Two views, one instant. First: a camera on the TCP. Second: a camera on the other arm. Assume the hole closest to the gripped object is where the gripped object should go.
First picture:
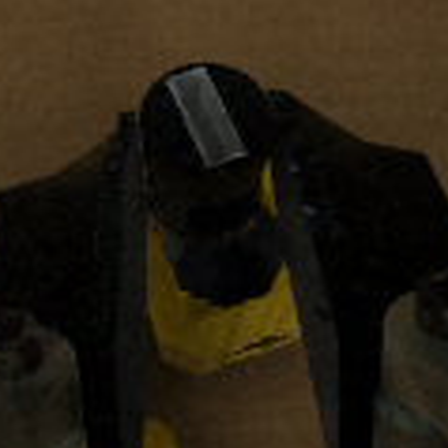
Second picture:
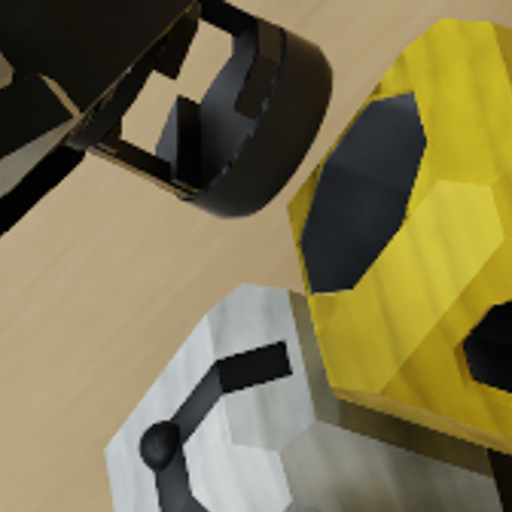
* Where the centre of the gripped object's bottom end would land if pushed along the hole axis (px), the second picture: (340, 159)
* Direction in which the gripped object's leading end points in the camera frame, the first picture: [0.06, 0.50, 0.86]
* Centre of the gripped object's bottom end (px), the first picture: (204, 203)
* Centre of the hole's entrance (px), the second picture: (360, 193)
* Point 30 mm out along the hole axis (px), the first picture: (235, 186)
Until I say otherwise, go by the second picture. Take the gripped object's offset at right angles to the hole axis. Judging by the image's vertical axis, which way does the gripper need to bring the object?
Down
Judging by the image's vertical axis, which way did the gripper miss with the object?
Up
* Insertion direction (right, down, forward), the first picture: [0.05, 0.36, 0.93]
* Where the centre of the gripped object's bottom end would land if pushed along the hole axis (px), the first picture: (203, 214)
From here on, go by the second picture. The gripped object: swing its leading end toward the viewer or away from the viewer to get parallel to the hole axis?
Away
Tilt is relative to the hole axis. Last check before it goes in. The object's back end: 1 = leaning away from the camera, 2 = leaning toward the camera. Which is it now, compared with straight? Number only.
1
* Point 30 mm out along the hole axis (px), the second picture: (55, 88)
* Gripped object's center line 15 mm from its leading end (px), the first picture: (204, 154)
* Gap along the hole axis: 5.7 mm
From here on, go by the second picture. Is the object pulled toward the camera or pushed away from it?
pushed
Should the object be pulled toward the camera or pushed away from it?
pulled
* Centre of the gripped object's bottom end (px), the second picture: (284, 140)
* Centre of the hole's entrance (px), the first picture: (226, 247)
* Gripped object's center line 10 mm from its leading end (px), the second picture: (186, 92)
